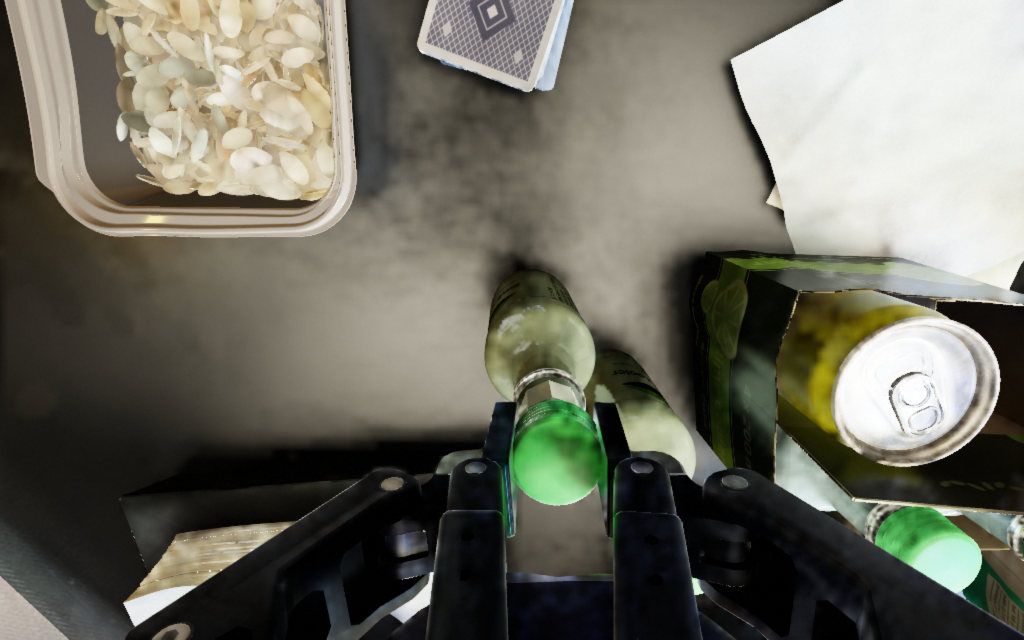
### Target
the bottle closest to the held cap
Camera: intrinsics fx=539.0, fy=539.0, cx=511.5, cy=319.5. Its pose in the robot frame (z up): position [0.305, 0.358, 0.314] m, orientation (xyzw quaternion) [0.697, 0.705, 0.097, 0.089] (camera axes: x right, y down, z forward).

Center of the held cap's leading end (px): (555, 440)
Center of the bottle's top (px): (553, 427)
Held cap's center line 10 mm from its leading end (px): (556, 453)
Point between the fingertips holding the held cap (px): (555, 428)
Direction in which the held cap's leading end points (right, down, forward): [0.07, -0.14, 0.99]
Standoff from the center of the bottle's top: 7 mm
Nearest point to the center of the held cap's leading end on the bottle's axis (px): (555, 438)
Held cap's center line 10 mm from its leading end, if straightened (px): (559, 457)

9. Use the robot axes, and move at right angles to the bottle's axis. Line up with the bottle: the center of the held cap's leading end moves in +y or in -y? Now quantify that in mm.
0 mm

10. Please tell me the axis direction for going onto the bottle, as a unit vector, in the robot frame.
[0.00, 0.00, -1.00]

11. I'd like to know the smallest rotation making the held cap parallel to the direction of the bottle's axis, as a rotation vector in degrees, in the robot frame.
[-5, 7, 0]

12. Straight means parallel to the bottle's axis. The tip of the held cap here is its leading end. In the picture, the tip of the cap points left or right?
right

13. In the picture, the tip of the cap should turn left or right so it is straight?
left

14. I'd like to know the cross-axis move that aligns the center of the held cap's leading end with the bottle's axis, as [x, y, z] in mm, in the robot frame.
[-0.6, -0.2, 0.0]

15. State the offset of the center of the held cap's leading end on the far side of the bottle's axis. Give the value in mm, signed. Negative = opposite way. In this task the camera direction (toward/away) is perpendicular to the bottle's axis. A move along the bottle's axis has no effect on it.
+1

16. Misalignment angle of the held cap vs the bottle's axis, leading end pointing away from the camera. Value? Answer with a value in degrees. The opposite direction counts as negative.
+8
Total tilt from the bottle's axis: 9°
